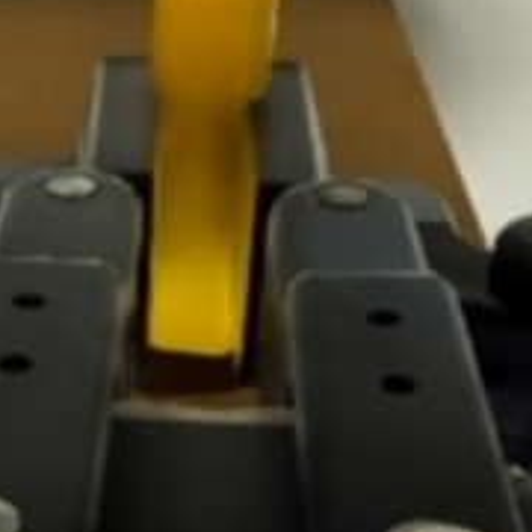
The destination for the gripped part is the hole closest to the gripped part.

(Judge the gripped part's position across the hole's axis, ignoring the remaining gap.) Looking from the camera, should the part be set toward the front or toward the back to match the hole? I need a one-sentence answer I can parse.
It should be set toward the front.
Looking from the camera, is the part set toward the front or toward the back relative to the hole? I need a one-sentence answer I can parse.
It is set toward the back.
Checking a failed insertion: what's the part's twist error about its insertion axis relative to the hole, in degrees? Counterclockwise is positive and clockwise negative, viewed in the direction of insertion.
-13°
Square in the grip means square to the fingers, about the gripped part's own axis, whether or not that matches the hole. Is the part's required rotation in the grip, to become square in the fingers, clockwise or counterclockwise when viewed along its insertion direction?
Counterclockwise
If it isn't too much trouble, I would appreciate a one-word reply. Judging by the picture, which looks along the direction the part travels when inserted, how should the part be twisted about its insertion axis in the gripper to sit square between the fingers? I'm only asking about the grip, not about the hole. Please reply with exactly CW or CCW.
CCW
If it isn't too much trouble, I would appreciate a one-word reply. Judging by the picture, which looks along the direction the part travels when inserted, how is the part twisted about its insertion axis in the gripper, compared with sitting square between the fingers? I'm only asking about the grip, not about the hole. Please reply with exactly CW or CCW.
CW
